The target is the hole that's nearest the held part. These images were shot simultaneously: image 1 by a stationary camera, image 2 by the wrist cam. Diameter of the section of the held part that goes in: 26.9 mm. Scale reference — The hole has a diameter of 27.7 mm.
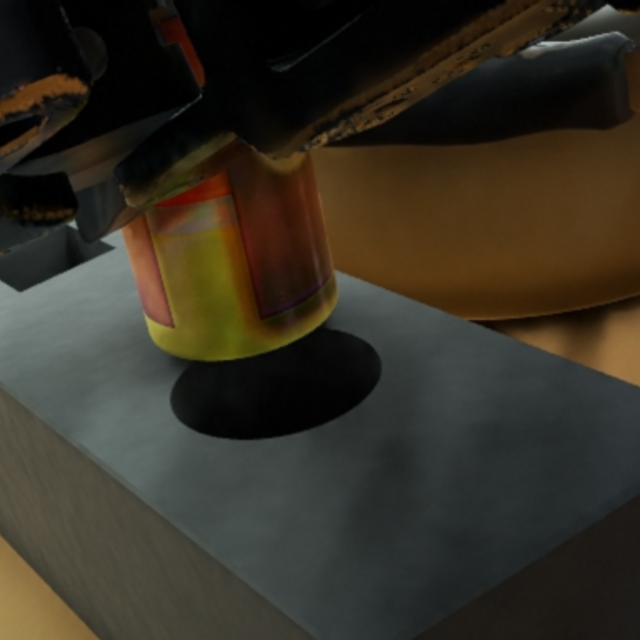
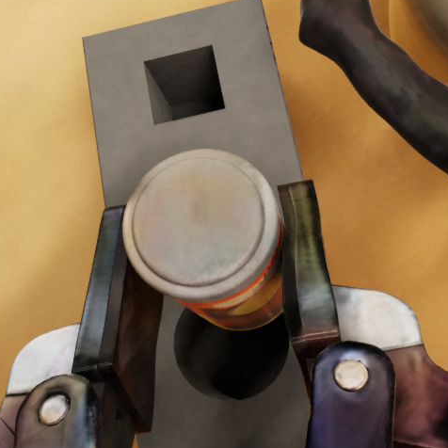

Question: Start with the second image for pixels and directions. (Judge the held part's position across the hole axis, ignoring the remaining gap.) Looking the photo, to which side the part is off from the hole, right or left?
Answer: Right
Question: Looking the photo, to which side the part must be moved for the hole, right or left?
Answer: Left
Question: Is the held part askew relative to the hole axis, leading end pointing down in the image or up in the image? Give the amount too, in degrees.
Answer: 1 degree down
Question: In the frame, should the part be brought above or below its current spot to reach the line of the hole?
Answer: Below
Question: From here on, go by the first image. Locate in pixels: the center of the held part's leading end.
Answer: [243, 315]
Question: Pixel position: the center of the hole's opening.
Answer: [273, 380]
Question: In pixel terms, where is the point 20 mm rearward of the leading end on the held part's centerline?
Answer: [213, 184]
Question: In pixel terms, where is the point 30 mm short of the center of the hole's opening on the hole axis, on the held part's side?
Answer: [228, 167]
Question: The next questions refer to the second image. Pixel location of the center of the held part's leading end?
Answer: [241, 274]
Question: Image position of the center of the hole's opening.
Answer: [231, 340]
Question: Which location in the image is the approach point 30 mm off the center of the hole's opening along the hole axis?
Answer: [206, 327]
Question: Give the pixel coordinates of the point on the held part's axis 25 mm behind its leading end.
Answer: [223, 251]
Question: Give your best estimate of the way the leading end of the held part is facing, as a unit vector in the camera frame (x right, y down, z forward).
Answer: [0.12, 0.31, 0.94]
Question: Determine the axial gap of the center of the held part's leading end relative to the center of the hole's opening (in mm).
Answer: 3
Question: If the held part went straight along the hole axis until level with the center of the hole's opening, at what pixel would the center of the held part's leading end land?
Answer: [243, 276]
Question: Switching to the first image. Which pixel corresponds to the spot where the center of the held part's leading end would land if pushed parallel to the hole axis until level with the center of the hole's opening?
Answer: [247, 330]
